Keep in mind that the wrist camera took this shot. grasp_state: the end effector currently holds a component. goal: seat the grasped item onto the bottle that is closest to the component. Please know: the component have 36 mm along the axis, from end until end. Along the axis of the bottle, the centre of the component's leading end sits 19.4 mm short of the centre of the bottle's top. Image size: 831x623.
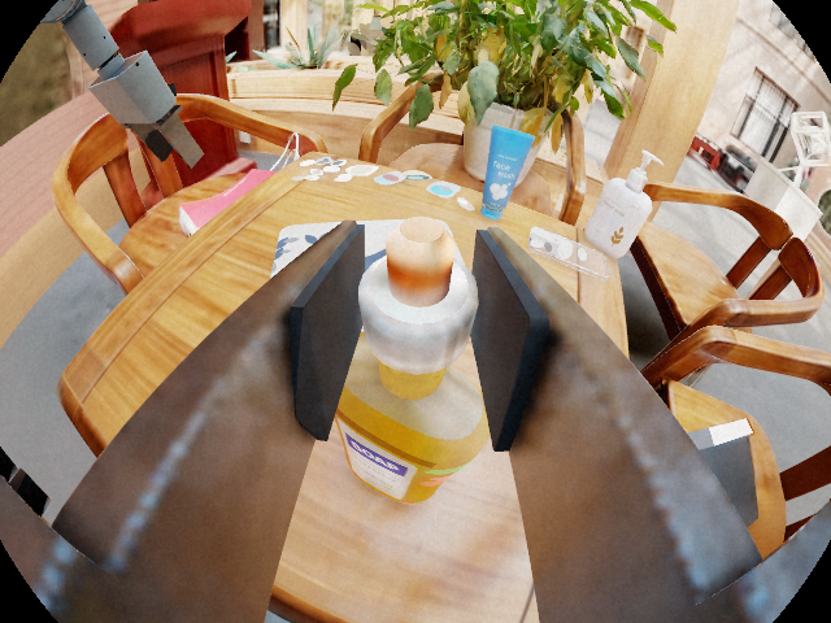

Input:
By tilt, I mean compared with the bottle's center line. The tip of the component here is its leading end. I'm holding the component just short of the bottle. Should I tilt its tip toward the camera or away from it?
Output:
Toward the camera.
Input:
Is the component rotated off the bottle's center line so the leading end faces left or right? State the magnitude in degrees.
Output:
right, 4°
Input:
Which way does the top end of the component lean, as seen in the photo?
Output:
Left
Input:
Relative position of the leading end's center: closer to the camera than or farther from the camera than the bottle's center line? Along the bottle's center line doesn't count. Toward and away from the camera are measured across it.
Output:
closer
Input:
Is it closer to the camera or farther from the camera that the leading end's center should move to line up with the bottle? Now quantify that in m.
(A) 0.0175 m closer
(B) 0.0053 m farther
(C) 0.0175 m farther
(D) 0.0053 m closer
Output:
B
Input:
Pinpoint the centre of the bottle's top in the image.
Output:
(415, 349)
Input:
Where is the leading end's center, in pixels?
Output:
(417, 327)
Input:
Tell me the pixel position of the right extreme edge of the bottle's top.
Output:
(450, 355)
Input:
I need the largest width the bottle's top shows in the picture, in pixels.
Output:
71 px
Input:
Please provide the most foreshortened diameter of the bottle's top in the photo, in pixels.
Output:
59 px
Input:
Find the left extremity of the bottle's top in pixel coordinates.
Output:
(380, 342)
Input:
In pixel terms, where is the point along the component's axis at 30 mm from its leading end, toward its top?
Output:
(420, 250)
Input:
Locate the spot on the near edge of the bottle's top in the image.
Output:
(409, 380)
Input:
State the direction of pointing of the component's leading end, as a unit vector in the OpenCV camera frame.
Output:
[-0.02, 0.62, 0.79]
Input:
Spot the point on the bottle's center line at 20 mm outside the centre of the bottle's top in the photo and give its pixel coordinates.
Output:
(421, 313)
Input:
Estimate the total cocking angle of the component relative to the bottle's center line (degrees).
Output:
5°
